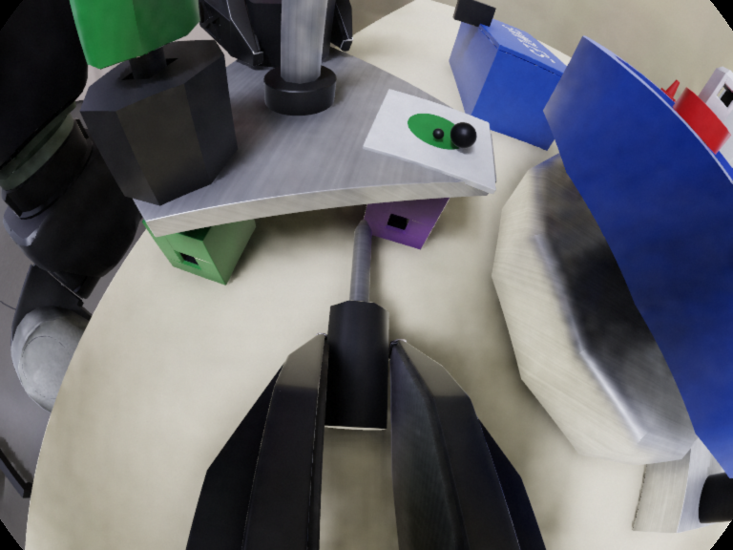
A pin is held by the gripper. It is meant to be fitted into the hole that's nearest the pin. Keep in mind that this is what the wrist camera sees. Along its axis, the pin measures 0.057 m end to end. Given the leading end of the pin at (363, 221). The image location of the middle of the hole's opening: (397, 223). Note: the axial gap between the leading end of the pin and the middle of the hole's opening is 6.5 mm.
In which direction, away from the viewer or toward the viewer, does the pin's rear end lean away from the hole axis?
Toward

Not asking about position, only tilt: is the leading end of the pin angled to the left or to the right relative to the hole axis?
Left

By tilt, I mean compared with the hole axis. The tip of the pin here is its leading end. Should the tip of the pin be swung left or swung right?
It should be swung right.

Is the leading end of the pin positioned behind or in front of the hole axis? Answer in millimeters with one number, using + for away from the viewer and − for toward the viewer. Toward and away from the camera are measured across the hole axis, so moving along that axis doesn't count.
-4.3

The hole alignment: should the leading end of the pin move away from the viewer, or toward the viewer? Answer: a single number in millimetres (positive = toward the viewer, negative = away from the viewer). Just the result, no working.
-4.3
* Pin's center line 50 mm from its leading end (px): (353, 397)
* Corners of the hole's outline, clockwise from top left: (390, 214), (409, 219), (404, 231), (386, 226)
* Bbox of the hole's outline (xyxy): [386, 214, 409, 231]
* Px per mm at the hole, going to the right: 3.1
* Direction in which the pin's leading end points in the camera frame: [0.04, -0.86, 0.51]
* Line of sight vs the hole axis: 50°
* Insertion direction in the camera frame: [0.24, -0.84, 0.49]
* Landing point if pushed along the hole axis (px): (369, 205)
